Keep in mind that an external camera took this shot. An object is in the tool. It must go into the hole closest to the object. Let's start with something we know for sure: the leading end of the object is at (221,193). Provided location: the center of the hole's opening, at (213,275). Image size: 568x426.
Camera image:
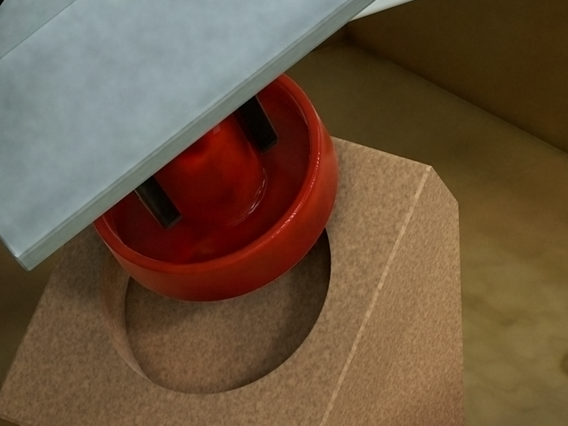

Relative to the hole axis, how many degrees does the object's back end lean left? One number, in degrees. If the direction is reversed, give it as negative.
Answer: -1.6
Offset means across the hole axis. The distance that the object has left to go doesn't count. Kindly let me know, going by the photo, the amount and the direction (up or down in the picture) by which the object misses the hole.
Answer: Up, 21 mm
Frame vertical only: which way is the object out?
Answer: Toward the top
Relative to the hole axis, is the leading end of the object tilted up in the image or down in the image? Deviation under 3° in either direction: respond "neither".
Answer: down
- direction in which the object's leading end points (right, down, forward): [0.28, 0.48, 0.83]
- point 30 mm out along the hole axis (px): (178,243)
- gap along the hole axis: 13 mm
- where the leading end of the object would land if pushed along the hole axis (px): (235,207)
